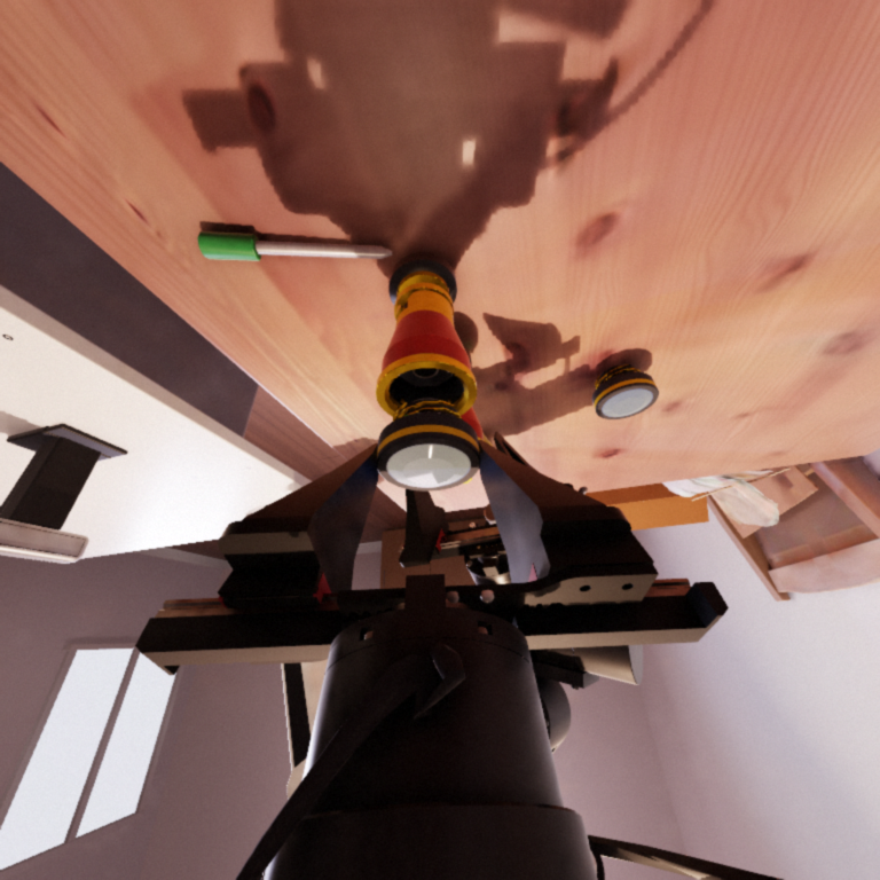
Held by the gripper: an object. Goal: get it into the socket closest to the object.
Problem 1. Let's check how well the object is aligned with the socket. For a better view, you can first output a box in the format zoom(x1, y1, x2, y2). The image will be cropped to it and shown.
zoom(360, 310, 530, 480)
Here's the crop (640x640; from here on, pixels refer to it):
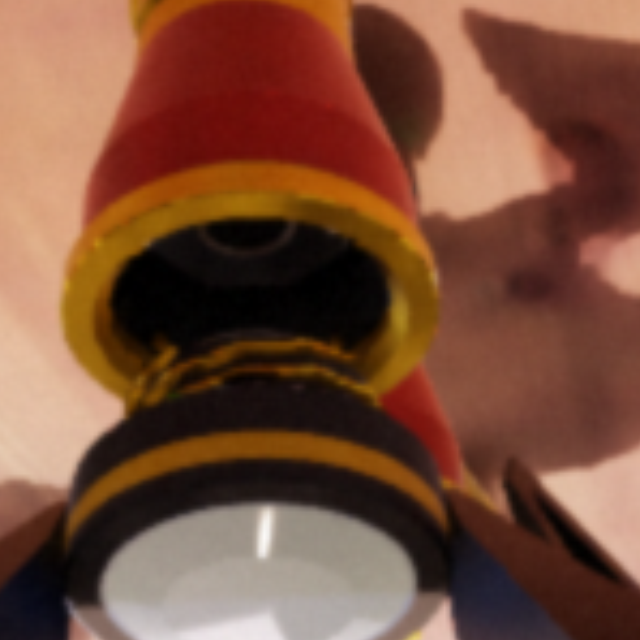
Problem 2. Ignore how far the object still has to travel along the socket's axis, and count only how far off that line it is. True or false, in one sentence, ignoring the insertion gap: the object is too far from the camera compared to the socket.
True, it is too far from the camera.
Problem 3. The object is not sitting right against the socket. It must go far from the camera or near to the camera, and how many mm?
Near to the camera, by 11.5 mm.
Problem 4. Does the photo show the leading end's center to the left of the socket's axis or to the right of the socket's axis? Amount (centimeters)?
right, 0.01 cm
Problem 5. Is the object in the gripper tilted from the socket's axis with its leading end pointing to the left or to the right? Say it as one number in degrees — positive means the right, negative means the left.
0
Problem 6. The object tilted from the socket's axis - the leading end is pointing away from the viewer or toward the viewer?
away
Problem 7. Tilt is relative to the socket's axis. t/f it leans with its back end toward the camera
true
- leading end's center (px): [254, 391]
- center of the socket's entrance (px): [251, 327]
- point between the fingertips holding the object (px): [257, 511]
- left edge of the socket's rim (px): [97, 331]
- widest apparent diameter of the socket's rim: 305 px
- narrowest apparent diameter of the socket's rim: 191 px
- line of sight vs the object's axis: 50 degrees
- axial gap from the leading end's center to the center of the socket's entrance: 0.32 cm
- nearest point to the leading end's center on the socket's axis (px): [252, 344]
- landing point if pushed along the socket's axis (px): [253, 374]
